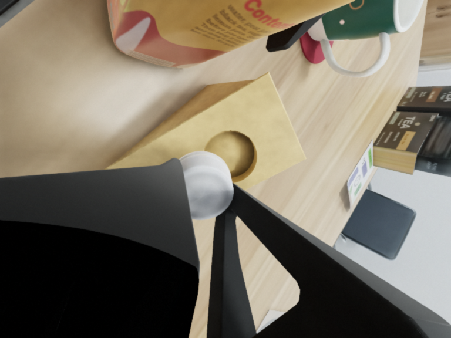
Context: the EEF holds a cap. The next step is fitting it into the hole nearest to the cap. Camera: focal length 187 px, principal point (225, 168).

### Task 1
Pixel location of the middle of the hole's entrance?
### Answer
(229, 158)

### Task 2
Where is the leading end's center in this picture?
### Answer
(200, 178)

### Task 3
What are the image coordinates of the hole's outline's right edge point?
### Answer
(256, 159)

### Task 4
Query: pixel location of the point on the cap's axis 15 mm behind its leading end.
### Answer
(202, 195)

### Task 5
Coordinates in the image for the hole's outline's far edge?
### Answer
(227, 183)

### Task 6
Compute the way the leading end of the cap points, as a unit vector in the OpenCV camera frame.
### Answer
[-0.15, -0.45, 0.88]

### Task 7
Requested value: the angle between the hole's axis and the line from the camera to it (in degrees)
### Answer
15°

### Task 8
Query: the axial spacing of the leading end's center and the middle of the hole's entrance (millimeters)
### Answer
23 mm

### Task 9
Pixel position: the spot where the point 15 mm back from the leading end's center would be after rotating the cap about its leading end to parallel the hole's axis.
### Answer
(197, 190)

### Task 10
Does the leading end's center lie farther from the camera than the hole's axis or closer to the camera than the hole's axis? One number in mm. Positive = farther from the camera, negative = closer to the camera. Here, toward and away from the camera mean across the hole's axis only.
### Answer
5

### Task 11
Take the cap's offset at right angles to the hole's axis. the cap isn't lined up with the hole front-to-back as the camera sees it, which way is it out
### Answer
back, away from the camera

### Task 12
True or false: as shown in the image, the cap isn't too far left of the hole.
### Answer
False

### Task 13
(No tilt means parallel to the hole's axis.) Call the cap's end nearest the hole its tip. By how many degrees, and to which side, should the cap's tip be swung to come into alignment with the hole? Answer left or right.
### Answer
8 degrees, right

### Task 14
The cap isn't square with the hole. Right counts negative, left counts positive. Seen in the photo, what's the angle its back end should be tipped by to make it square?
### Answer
8°

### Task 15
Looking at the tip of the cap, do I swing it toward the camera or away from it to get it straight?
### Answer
Away

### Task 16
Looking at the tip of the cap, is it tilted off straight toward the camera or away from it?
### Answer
Toward
